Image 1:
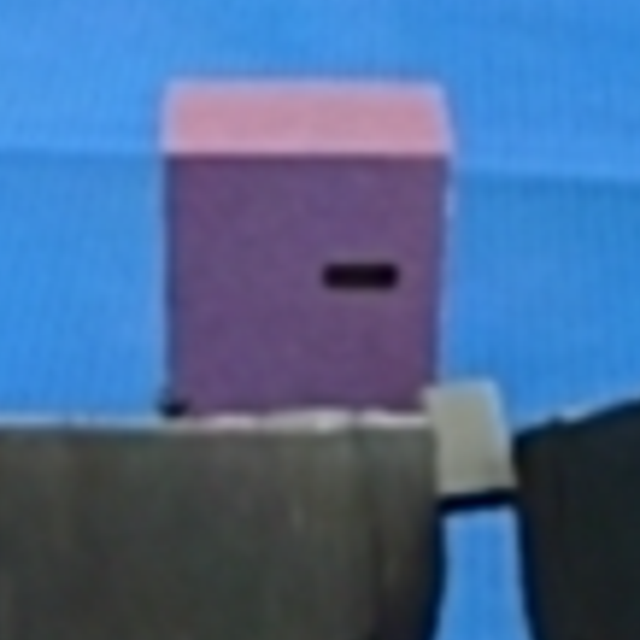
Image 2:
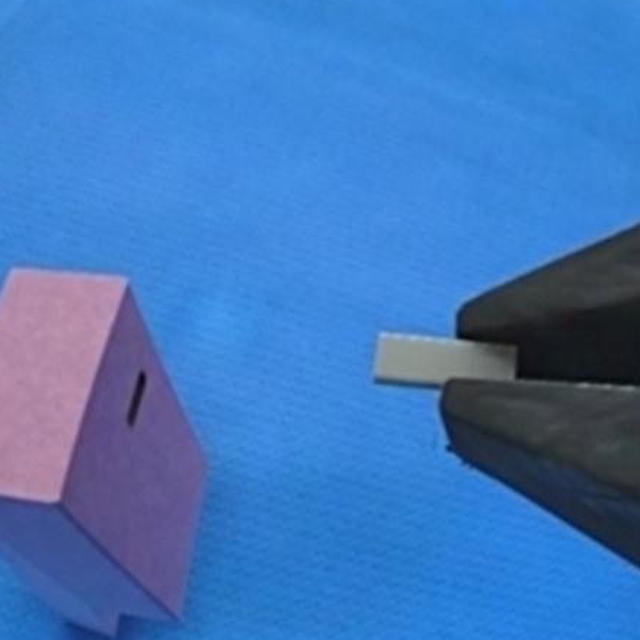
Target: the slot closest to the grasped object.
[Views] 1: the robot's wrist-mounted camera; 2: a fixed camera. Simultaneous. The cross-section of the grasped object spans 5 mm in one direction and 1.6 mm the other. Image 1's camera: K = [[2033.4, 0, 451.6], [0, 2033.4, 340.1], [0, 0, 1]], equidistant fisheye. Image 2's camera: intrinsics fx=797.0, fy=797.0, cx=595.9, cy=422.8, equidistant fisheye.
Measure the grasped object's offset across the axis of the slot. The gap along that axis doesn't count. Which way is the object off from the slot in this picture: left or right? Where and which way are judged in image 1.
right

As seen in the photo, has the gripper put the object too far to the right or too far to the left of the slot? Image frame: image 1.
It has put it too far to the right.

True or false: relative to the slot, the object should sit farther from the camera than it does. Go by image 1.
True

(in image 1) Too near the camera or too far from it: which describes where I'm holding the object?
Too near the camera.

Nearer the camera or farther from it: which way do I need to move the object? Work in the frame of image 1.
Farther from it.

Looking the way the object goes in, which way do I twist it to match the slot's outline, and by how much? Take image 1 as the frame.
Clockwise, 8°

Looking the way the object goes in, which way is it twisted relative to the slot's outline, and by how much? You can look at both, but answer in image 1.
Counterclockwise, 8°
